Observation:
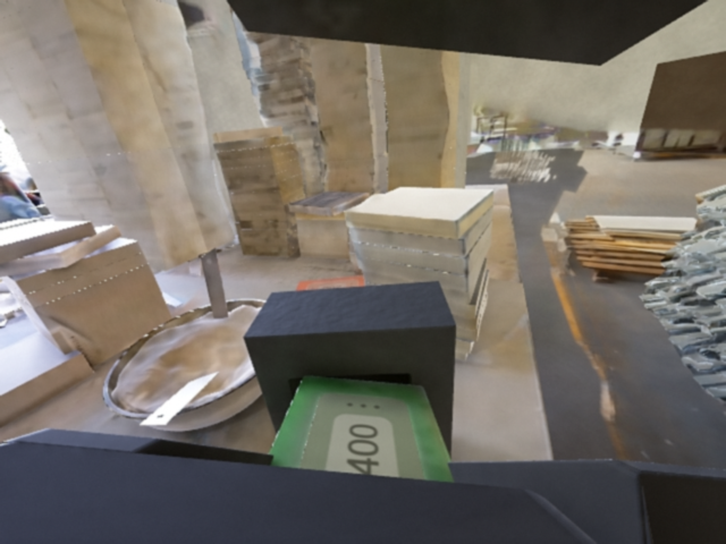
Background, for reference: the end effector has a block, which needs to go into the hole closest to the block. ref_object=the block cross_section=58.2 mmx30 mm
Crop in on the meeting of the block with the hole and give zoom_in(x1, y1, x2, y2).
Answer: zoom_in(280, 314, 510, 544)
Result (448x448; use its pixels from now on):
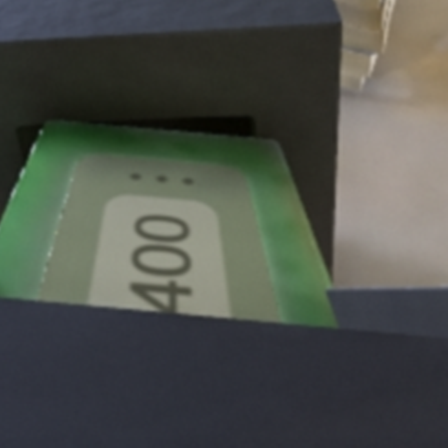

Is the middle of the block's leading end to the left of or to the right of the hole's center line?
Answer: Right

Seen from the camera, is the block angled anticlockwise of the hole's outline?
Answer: No

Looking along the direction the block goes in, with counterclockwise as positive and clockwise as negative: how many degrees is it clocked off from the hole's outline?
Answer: -10.2°

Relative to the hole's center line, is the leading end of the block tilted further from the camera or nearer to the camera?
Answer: Further

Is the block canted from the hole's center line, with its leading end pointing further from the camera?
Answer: Yes

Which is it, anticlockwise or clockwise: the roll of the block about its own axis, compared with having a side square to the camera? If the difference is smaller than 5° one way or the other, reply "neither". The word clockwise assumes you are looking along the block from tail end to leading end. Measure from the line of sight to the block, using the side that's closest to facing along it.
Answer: neither
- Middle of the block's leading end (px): [157, 183]
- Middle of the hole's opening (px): [139, 166]
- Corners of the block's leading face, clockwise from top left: [45, 117], [279, 137], [266, 248], [38, 228]
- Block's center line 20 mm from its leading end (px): [155, 236]
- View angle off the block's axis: 31.2°
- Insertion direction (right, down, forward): [0.04, -0.44, 0.90]
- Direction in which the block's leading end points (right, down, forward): [0.01, -0.12, 0.99]
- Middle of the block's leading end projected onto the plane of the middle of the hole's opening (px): [158, 167]
